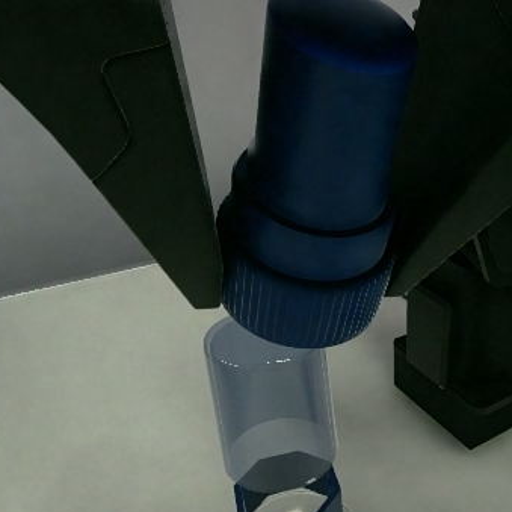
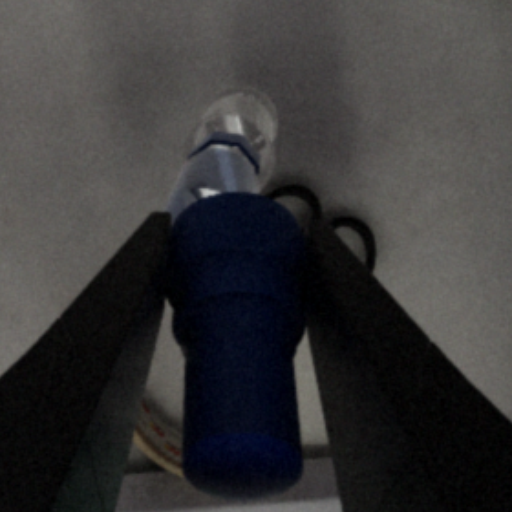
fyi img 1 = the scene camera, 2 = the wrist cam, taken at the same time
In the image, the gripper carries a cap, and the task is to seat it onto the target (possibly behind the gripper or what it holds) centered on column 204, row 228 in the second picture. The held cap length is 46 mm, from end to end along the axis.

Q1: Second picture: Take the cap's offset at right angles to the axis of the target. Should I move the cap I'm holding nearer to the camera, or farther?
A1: I should move it farther.
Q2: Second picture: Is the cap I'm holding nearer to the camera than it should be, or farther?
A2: It's nearer than it should be.
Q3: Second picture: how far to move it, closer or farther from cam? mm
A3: farther, 2.5 mm
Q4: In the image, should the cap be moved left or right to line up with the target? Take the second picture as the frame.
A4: Left
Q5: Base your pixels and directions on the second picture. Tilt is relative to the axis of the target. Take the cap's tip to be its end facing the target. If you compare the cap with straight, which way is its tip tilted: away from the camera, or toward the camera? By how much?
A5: Toward the camera, 21 degrees
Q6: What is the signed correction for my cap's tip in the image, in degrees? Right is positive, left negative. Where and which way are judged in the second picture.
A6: 10°
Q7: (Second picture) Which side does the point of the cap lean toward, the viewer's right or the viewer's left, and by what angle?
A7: The viewer's left, 10°
